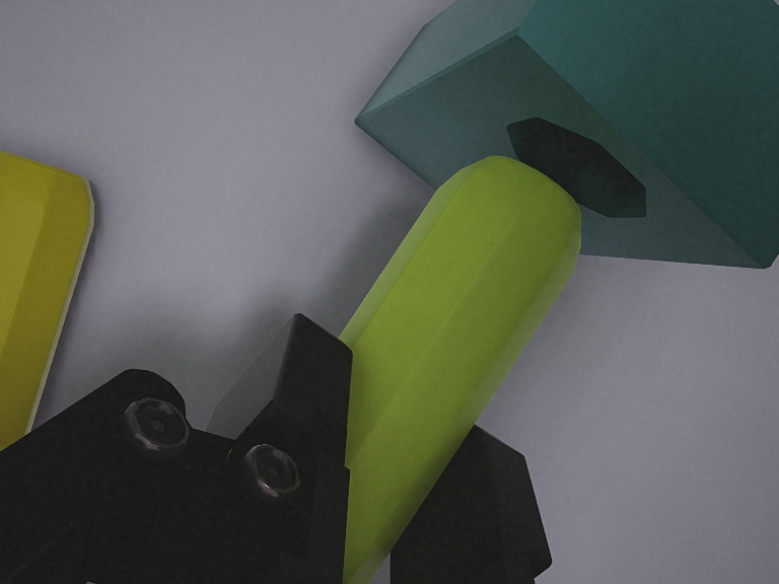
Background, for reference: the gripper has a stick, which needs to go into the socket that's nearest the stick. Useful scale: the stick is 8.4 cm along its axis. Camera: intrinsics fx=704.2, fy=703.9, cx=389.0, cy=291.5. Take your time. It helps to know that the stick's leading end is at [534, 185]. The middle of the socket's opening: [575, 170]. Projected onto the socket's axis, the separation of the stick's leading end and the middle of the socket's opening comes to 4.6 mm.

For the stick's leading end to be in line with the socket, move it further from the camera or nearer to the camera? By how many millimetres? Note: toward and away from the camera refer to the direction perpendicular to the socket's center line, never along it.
further, 0.3 mm

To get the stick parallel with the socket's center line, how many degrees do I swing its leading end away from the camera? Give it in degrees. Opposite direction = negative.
4

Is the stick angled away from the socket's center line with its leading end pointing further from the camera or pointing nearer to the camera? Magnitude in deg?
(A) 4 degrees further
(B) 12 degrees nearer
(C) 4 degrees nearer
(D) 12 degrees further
C

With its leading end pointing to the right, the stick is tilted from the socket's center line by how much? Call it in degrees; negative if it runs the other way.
-1

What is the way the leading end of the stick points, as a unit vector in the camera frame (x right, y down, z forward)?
[0.55, -0.83, 0.03]

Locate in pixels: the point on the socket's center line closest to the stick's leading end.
[554, 200]

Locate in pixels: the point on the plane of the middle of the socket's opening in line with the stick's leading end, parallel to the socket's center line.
[554, 156]

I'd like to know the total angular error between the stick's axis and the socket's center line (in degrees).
4 degrees
